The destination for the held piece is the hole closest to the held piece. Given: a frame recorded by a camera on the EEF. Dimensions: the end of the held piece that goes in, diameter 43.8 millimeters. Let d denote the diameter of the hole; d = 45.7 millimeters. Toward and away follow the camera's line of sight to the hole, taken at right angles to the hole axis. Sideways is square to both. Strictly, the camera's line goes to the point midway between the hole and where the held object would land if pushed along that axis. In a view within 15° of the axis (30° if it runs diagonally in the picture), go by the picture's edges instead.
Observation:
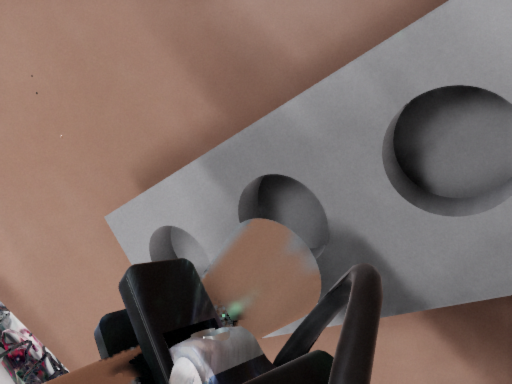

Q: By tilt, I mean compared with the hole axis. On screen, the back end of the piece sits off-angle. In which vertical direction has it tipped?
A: Up
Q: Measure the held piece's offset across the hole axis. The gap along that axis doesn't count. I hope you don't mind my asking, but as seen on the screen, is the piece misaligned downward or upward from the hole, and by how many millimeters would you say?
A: Downward, 11 mm
